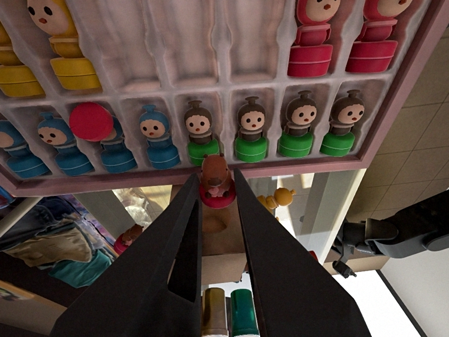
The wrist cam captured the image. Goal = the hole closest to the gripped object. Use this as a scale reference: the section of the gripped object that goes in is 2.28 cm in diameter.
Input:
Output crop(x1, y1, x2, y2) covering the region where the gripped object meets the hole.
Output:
crop(150, 130, 290, 270)
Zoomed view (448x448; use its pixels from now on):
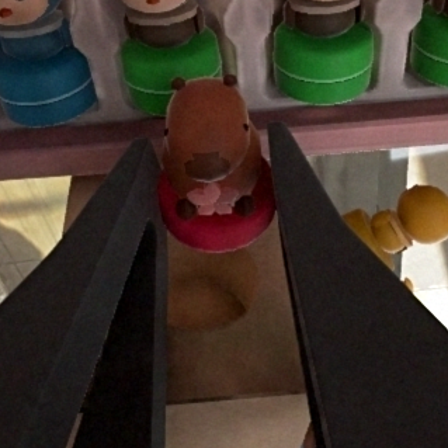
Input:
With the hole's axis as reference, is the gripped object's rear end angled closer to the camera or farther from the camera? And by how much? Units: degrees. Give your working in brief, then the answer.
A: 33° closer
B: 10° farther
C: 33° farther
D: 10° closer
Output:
If it were straight, the gripped object would be seen about 45° from end-on
It's seen about 35° from end-on
Its rear end leans 45 - 35 = 10° closer to the camera, so its leading end points farther from the camera
Answer: D
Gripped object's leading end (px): (218, 200)
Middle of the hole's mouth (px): (199, 275)
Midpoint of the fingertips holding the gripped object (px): (213, 151)
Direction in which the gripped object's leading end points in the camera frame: [0.05, 0.67, 0.74]
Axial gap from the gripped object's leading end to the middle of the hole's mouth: 23.0 mm
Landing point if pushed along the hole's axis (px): (210, 275)
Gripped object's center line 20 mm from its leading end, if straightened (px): (227, 118)
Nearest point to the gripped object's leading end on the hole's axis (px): (205, 200)
